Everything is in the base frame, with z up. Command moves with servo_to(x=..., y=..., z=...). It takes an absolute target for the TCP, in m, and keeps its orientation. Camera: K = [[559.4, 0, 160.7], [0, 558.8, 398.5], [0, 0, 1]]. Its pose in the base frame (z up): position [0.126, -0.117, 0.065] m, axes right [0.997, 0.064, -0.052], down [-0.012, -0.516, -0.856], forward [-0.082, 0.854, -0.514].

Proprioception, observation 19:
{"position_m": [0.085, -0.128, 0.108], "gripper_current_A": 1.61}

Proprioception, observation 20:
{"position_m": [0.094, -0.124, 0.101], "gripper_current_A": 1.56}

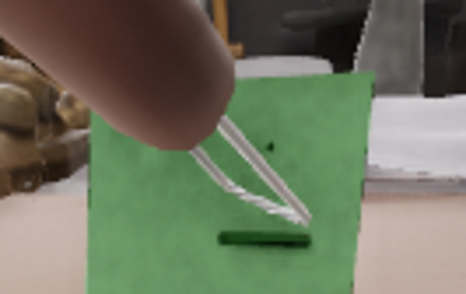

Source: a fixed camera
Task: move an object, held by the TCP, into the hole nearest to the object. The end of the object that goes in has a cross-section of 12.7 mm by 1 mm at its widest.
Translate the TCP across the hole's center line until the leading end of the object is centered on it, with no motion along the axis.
servo_to(x=0.092, y=-0.124, z=0.099)
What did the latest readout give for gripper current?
1.56 A
